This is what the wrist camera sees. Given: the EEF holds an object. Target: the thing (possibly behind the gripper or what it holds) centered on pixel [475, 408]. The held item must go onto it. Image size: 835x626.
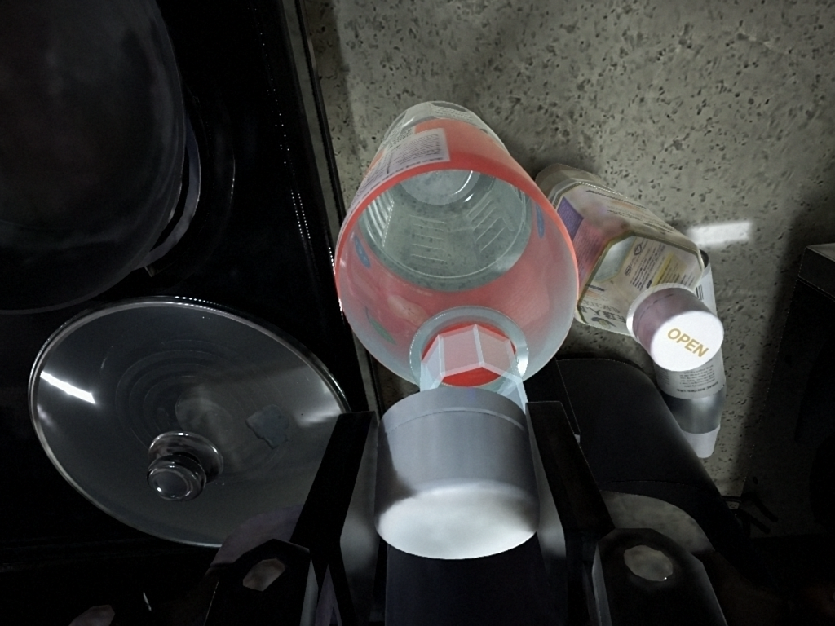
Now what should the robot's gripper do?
Tilt the object's rear end 15° towards the camera, pivoting on its leading end. Move the object 5.5 mm right and 4.1 mm away from the camera. Then push it straight on.
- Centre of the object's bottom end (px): (452, 431)
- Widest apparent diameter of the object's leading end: 150 px
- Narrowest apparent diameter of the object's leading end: 85 px
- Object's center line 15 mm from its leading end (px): (457, 500)
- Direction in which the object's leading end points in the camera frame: [-0.01, -0.68, 0.74]
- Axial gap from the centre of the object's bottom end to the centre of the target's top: 12.1 mm
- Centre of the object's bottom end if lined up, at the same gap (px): (480, 444)
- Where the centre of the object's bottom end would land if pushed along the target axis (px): (450, 396)
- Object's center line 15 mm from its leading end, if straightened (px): (456, 487)
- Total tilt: 15°
